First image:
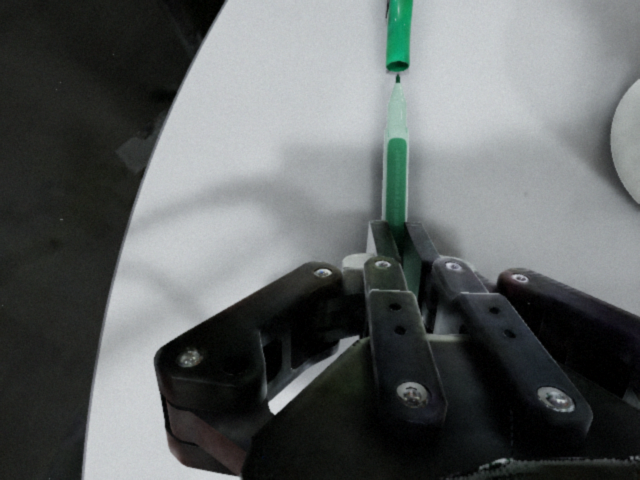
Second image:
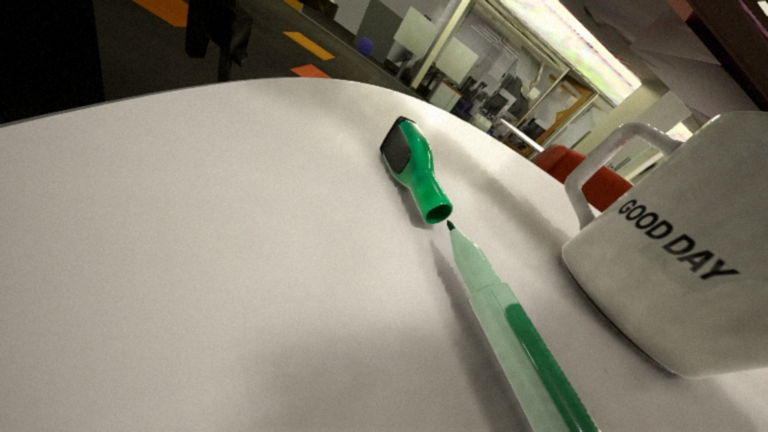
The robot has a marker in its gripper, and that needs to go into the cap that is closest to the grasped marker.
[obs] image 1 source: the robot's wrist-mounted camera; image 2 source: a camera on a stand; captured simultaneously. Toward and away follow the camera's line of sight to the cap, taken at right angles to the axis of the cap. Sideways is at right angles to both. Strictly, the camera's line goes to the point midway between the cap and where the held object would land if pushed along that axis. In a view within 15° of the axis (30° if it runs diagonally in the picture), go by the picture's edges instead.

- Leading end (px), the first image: (398, 72)
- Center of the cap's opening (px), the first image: (397, 66)
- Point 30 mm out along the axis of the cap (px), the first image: (396, 134)
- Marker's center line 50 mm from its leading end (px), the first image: (395, 188)
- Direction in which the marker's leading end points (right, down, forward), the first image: [0.04, -1.00, 0.08]
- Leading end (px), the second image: (446, 219)
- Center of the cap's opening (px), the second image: (438, 214)
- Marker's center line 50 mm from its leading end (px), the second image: (558, 417)
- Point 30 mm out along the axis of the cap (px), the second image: (485, 301)
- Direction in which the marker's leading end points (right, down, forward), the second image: [-0.25, -0.73, 0.63]
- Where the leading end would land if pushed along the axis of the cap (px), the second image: (441, 210)
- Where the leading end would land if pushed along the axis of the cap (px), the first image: (398, 64)

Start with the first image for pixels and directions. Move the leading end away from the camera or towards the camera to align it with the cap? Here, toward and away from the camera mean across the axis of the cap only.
Away
